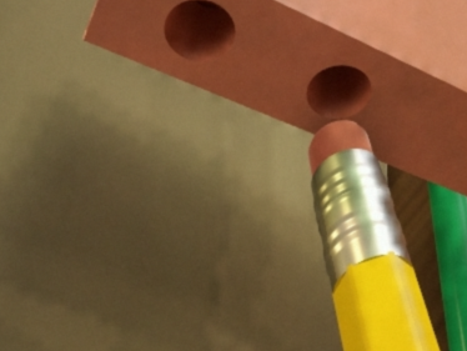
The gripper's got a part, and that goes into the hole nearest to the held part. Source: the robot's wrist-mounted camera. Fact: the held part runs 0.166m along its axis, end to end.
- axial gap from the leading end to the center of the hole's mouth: 11 mm

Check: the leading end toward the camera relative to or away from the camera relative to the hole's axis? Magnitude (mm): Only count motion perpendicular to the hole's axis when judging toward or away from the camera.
toward, 3 mm

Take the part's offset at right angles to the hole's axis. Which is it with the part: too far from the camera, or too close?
Too close to the camera, 3 mm.
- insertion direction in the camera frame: [-0.02, -0.68, 0.74]

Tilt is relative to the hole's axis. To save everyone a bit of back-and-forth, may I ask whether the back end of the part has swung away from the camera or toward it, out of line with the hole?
Toward

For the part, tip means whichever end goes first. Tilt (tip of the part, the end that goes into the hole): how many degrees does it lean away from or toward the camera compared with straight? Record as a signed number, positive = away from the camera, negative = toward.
3°
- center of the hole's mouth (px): [338, 92]
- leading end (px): [336, 140]
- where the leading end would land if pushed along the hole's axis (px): [338, 75]
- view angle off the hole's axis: 40°

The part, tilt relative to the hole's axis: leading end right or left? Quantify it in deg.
left, 11°
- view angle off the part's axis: 42°
